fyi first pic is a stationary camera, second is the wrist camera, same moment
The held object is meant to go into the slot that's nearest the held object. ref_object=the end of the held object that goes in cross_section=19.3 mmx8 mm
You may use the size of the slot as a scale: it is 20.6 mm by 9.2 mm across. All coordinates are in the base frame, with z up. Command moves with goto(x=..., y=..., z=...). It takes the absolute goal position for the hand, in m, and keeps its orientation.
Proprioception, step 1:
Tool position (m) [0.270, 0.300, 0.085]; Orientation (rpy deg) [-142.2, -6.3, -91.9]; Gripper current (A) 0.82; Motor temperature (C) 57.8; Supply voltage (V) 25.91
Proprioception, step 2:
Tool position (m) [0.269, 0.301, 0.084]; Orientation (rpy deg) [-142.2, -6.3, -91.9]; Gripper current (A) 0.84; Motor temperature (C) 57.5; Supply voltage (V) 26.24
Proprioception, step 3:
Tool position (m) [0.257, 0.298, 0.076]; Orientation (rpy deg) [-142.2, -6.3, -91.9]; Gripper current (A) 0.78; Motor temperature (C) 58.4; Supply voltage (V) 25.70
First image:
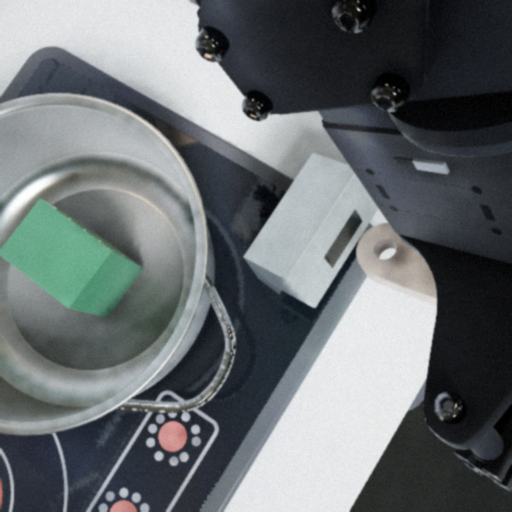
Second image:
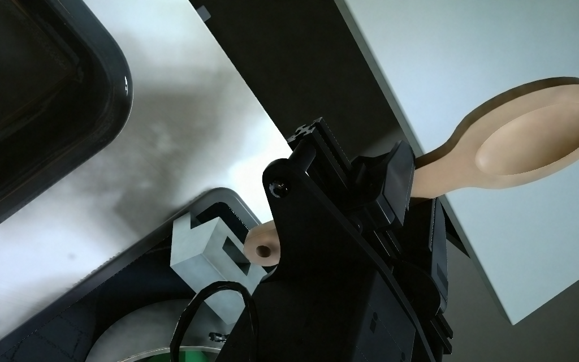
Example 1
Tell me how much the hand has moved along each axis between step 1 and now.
[-0.013, -0.002, -0.009]

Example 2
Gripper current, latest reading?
0.78 A
